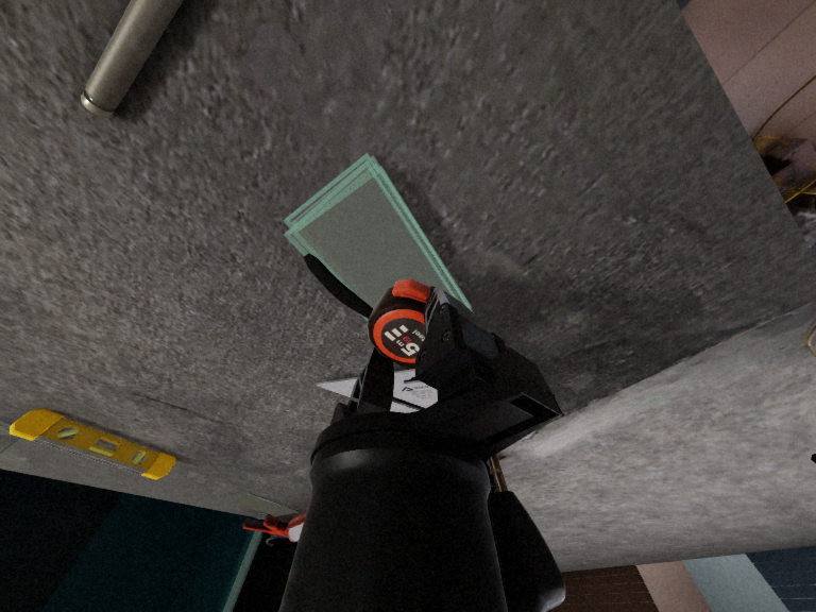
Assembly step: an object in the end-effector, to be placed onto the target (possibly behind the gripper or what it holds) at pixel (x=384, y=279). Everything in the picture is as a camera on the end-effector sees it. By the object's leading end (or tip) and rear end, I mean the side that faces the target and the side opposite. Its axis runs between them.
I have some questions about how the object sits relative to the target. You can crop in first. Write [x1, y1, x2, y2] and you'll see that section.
[170, 0, 580, 410]
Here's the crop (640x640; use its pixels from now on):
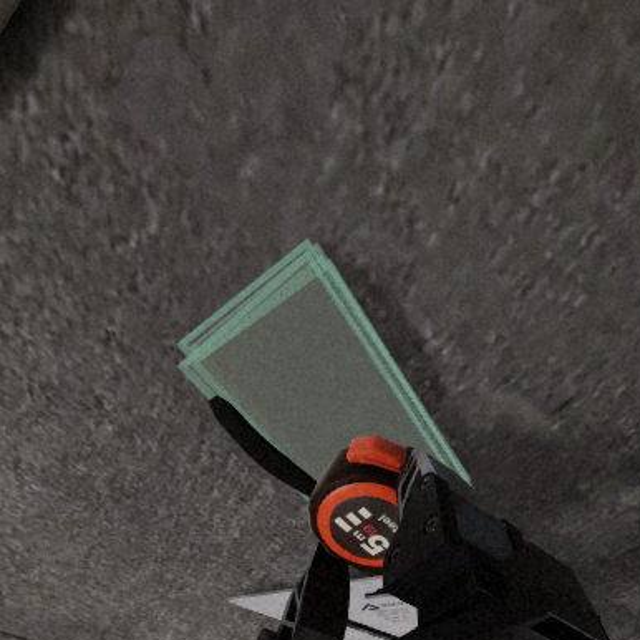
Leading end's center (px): x=324, y=468
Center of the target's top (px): x=335, y=435
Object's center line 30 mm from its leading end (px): x=308, y=500
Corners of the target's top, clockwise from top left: x=172, y=362, x=309, y=250, x=467, y=495, x=350, y=546
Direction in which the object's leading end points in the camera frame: [0.15, -0.54, 0.83]
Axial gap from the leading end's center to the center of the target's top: 13 mm
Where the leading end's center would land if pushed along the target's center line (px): x=327, y=454
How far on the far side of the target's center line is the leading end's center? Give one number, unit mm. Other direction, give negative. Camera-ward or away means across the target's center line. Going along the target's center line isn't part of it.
14
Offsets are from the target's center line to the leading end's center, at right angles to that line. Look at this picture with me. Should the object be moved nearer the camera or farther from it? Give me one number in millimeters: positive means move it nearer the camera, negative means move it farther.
+14 mm
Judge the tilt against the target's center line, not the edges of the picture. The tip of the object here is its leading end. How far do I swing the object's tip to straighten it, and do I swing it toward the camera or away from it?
1.5°, toward the camera
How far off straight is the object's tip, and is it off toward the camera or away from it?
1.5°, away from the camera
